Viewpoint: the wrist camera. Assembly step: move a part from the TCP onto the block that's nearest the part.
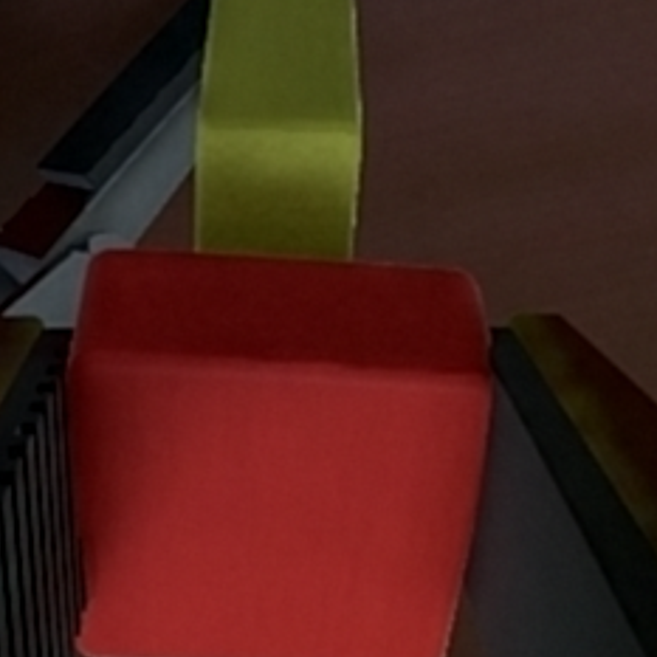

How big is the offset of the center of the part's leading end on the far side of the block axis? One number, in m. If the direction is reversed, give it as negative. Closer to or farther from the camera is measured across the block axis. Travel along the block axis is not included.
0.0043
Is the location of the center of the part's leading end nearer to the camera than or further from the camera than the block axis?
Further
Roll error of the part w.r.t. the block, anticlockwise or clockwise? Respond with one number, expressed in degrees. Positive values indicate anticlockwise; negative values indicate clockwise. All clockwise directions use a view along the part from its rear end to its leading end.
-2
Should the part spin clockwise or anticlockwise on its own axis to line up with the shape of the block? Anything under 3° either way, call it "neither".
neither
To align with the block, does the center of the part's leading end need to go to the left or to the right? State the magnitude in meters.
0.0000 m
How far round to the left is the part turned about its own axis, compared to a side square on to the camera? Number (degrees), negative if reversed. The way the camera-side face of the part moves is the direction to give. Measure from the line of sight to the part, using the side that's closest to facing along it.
-5
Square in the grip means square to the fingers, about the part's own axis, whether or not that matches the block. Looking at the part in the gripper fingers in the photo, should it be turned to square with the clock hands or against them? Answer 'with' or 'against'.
against
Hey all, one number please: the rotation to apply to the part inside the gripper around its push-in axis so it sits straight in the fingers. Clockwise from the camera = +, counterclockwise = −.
-4°
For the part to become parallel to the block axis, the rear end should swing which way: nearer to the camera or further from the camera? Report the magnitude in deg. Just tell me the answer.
Further, 4°
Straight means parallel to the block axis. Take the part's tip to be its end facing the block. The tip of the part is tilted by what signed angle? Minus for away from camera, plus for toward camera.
-4°
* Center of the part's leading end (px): (270, 408)
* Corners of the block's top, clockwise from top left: (194, 127), (364, 134), (340, 400), (193, 395)
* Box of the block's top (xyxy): [193, 127, 364, 400]
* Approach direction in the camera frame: [-0.02, -0.73, 0.68]
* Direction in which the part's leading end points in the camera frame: [-0.03, -0.69, 0.73]
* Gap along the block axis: 0.0126 m
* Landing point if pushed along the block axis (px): (271, 313)
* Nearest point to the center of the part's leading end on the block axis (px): (271, 366)
